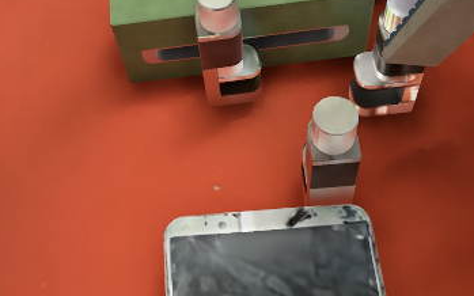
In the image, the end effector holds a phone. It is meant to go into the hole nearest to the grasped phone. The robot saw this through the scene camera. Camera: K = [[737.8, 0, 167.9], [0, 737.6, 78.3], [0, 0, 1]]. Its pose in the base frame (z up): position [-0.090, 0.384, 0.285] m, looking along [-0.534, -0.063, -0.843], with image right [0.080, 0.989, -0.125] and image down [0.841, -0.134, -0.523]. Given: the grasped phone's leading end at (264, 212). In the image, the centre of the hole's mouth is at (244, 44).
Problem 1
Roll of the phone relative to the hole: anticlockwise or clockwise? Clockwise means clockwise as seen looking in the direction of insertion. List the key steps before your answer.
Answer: Across its leading end, its midline runs from (174, 219) to (357, 206)
Matched to the hole, that would run from (174, 220) to (357, 205)
So it's rolled about 2° clockwise
Final answer: Clockwise
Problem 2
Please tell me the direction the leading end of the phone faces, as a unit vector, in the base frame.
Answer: [-1.00, 0.05, 0.00]
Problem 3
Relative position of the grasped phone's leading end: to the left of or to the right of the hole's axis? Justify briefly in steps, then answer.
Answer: Leading end at (264, 212), hole at (244, 44)
Gap along the axis ≈ 77.9 mm
Pushed straight in, it lands at (241, 41)
Its miss has a component of 3.3 px to the left
Scale that way ≈ 2.34 px/mm
Offset = 3.3 / 2.34 = 1.4 mm
Final answer: Left
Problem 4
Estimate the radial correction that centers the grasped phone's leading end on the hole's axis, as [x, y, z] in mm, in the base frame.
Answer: [0.0, 1.5, -2.7]
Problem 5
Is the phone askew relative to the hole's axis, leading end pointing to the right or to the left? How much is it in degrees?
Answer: Right, 2 degrees
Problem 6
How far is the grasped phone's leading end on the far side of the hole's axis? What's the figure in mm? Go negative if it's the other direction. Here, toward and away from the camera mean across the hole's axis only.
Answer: -2.7
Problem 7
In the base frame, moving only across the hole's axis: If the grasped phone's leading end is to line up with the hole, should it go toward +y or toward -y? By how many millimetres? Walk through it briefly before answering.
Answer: Move to the right ≈ 1.4 mm, along [0.02, 1.00, 0.04]
Move further from the camera ≈ 2.7 mm, along [0.00, 0.04, -1.00]
y: 1.4 × 1.0 + 2.7 × 0.04 = 1.5 mm
Final answer: +y, 1.5 mm
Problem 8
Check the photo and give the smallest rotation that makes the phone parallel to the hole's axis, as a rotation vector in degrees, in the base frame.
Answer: [0, 0, 2]
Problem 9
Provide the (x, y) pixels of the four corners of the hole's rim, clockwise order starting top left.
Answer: (155, 49), (335, 27), (334, 39), (158, 61)
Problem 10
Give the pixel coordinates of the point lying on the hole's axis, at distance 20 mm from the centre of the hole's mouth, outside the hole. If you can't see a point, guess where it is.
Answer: (250, 84)
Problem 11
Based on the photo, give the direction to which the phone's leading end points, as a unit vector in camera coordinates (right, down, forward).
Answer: [-0.04, -0.85, 0.53]
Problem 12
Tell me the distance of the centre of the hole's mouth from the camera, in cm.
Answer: 32.0 cm
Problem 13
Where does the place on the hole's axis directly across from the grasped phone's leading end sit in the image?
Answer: (269, 214)
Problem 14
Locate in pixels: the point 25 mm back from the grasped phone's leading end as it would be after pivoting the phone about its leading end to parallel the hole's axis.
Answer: (274, 279)
